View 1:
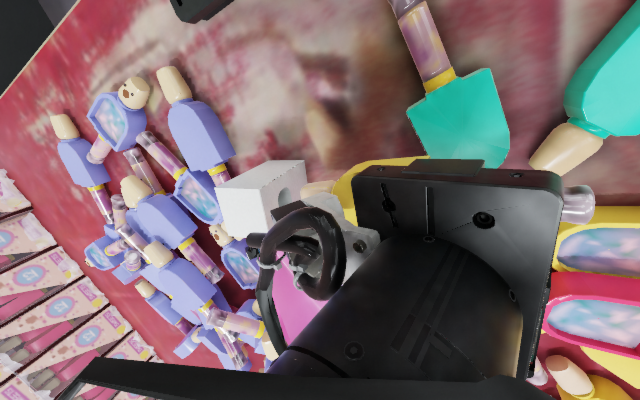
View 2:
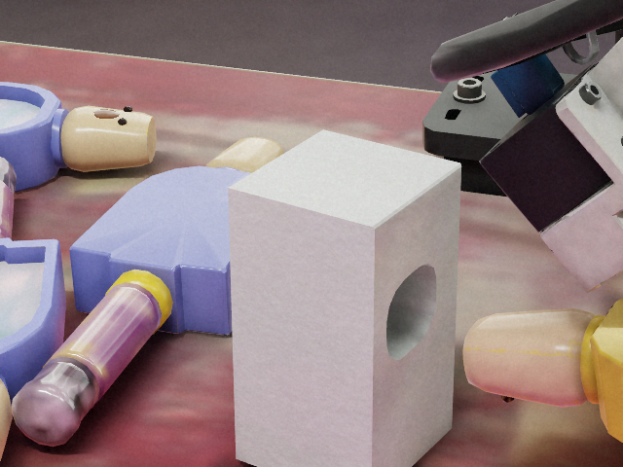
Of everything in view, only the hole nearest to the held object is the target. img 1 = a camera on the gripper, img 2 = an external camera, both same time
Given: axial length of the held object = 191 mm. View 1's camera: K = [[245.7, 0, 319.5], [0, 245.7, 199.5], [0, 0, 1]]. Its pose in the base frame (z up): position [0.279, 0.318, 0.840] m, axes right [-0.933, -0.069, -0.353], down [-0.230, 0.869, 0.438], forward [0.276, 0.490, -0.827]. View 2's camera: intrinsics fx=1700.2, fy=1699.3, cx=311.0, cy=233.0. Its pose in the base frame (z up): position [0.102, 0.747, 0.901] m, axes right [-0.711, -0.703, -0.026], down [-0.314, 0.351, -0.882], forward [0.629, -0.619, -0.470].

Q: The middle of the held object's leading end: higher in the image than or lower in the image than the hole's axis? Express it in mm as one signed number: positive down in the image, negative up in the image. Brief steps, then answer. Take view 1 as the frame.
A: Leading end at (305, 194), hole at (285, 202)
Gap along the axis ≈ 17.7 mm
Pushed straight in, it lands at (289, 194)
Its miss has a component of 8.3 px up in the image
Scale that way ≈ 1.02 px/mm
Offset = 8.3 / 1.02 = 8.1 mm
So: -8.1
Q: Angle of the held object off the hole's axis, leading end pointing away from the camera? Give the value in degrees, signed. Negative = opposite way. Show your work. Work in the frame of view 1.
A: If it were straight, the held object would be seen about 65° from end-on
It's seen about 53° from end-on
Its rear end leans 65 - 53 = 12° towards the camera, so its leading end points away from the camera
So: 12
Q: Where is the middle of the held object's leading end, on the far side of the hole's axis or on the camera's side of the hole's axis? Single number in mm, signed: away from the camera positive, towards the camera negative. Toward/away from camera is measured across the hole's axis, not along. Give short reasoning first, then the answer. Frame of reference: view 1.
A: View 1: leading end at (305, 194), hole at (285, 202)
View 2: leading end at (474, 351), hole at (412, 311)
Let g be the gap along the axis, d the offset away from view 1's camera, and s the offset downward in view 1
s ≈ -8.2 mm
In view 1 it looks 18.7 mm out along the axis: 0.87 g + 0.5 d + 0.01 s = 18.7
In view 2 it looks 5.8 mm across the axis (down is positive): 0.99 d + 0.13 s = 5.8
Solving: g = 17.6 mm, d = 6.9 mm
So: 6.9
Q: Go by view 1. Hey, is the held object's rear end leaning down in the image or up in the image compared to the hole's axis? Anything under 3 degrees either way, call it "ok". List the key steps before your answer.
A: Leading end at (305, 194)
50 mm back along its center line: (352, 196)
If it were straight, that would be at (356, 197)
The difference has a component of 0.1 px up in the image
At about 1.15 px/mm, that's 0.1 / 1.15 = 0.1 mm
Its rear end leans asin(0.1 / 50) = 0° that way
So: ok
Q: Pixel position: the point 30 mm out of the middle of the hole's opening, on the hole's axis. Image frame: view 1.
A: (313, 204)
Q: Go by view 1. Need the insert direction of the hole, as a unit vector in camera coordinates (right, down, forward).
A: [-0.93, -0.05, 0.37]
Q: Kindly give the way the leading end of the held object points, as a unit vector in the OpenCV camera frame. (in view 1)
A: [-0.83, -0.04, 0.56]
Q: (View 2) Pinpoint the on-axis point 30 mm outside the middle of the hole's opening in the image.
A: (507, 339)
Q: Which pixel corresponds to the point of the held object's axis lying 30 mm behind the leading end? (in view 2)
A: (575, 358)
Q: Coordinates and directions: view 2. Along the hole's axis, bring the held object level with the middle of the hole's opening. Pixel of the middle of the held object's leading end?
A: (419, 334)
